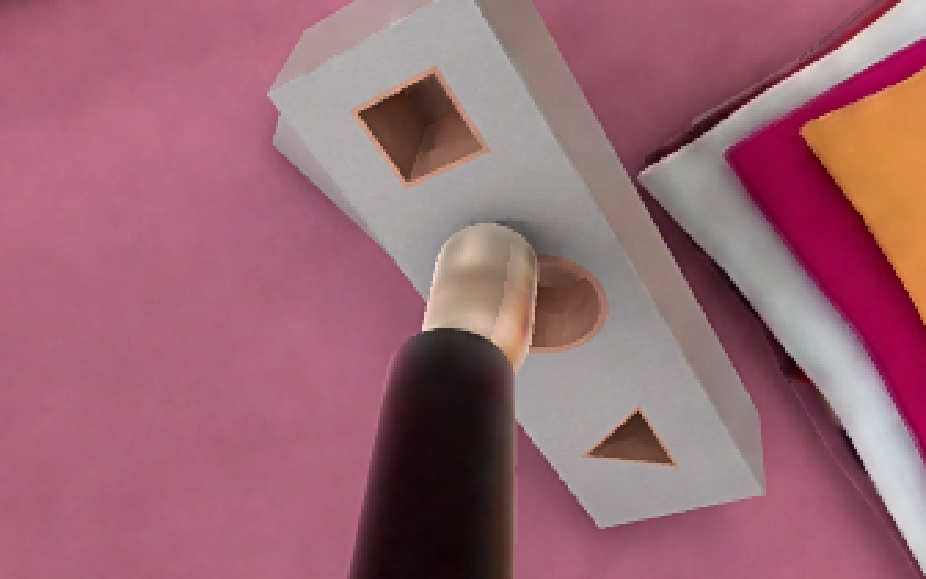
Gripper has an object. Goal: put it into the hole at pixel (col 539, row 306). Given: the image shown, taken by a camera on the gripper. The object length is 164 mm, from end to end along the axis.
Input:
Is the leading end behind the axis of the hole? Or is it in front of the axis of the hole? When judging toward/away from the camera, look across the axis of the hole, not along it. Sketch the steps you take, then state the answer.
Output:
Leading end at (486, 266), hole at (539, 306)
Gap along the axis ≈ 4.9 mm
Pushed straight in, it lands at (489, 253)
Its miss has a component of 44.3 px toward the viewer
Scale that way ≈ 3.23 px/mm
Offset = 44.3 / 3.23 = 13.7 mm
So: in front

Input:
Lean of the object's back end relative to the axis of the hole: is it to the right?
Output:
yes

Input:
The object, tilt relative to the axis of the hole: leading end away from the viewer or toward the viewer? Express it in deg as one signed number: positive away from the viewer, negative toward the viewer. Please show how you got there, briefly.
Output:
If it were straight, the object would be seen about 39° from end-on
It's seen about 27° from end-on
Its back end leans 39 - 27 = 12° toward the viewer, so its leading end points away from the viewer
So: 12
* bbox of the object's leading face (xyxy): [437, 221, 537, 309]
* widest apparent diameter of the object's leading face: 100 px
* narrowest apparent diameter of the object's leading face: 88 px
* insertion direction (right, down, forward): [0.18, -0.69, 0.70]
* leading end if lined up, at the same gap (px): (537, 320)
